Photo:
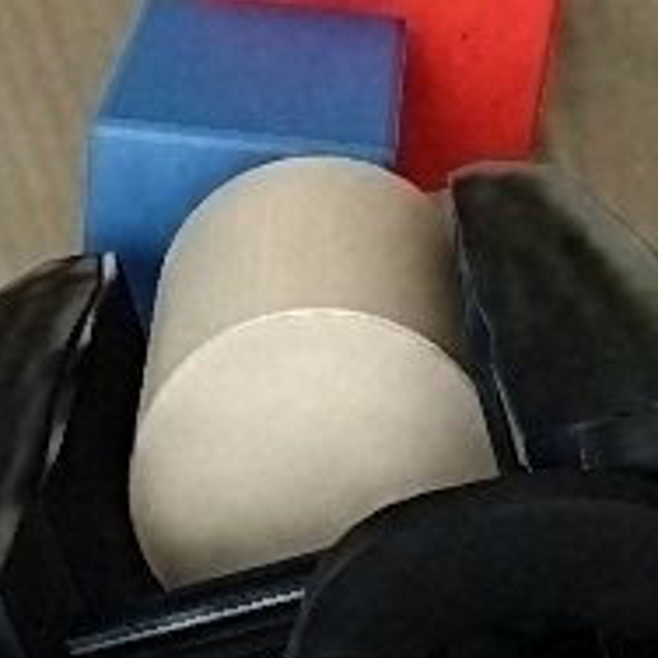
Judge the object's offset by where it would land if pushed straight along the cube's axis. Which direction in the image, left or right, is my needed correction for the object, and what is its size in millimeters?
Left, 8.3 mm
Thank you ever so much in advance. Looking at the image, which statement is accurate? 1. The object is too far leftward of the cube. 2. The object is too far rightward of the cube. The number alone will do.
2
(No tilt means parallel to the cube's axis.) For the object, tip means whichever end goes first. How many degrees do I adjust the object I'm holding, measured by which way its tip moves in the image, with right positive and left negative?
4°
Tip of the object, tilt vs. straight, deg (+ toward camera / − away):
-8°
